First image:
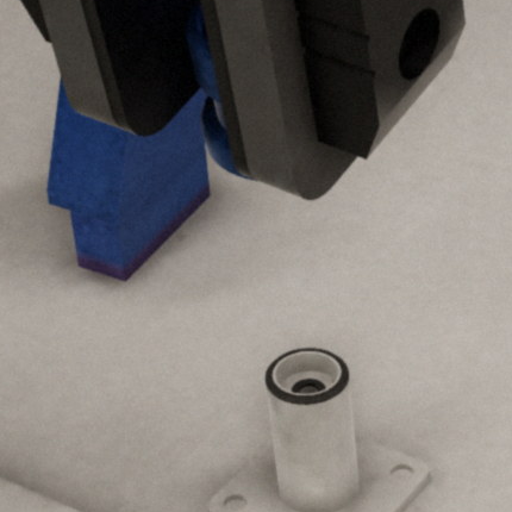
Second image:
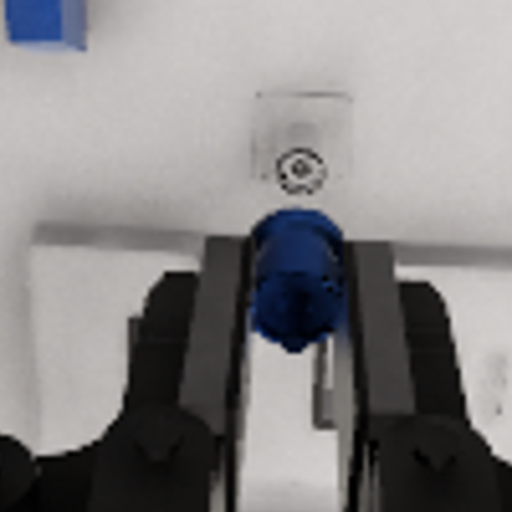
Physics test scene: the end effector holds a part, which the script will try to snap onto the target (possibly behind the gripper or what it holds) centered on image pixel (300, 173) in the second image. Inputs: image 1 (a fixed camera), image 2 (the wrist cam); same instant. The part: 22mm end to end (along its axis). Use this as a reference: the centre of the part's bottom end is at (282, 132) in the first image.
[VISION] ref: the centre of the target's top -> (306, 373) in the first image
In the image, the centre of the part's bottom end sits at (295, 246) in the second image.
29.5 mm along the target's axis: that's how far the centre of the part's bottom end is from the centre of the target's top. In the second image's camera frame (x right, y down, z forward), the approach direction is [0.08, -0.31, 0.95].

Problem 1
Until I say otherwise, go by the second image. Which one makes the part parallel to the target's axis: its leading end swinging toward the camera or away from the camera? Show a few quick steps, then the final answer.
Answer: If it were straight, the part would be seen about 25° from end-on
It's seen about 34° from end-on
Its back end leans 34 - 25 = 9° away from the camera, so its leading end points toward the camera
Final answer: away
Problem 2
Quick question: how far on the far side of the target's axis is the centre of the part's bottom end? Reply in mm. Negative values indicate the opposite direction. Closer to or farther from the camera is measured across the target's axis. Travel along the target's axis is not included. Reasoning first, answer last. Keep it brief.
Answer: The second image: leading end at (295, 246), target at (300, 173)
The first image: leading end at (282, 132), target at (306, 373)
Let g be the gap along the axis, d the offset away from the second image's camera, and s the offset to the right in the second image
s ≈ 0.0 mm
In the second image it looks 10.6 mm out along the axis: 0.36 g + 0.93 d = 10.6
In the first image it looks 22.6 mm out along the axis: 0.77 g - 0.5 d - 0.4 s = 22.6
Solving: g = 29.4 mm, d = 0.0 mm
Final answer: 0.0
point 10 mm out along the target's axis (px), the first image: (298, 294)
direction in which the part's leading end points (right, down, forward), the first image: [0.11, 0.67, 0.74]
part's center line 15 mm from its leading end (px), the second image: (294, 310)
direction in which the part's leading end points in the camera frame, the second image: [0.05, -0.46, 0.88]
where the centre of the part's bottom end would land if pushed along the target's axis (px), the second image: (300, 173)
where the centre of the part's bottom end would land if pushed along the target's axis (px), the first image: (306, 373)
